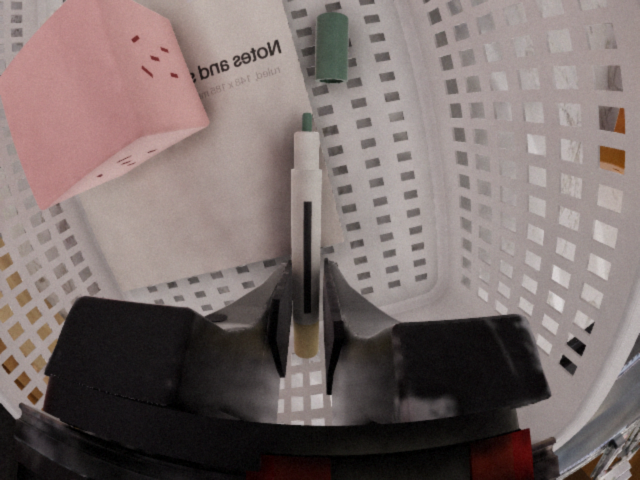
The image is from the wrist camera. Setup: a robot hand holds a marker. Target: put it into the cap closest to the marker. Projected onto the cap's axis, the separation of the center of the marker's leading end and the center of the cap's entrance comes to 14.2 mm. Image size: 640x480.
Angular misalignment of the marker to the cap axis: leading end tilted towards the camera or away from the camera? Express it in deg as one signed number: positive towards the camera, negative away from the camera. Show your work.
If it were straight, the marker would be seen about 87° from end-on
It's seen about 84° from end-on
Its rear end leans 87 - 84 = 3° towards the camera, so its leading end points away from the camera
Final answer: -3
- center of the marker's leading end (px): (307, 112)
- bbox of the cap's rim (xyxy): [319, 79, 343, 82]
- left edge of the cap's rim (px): (319, 80)
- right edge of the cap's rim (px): (343, 81)
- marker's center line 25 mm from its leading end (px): (306, 174)
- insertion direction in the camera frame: [0.02, -0.94, -0.35]
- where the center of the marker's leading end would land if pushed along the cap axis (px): (307, 77)
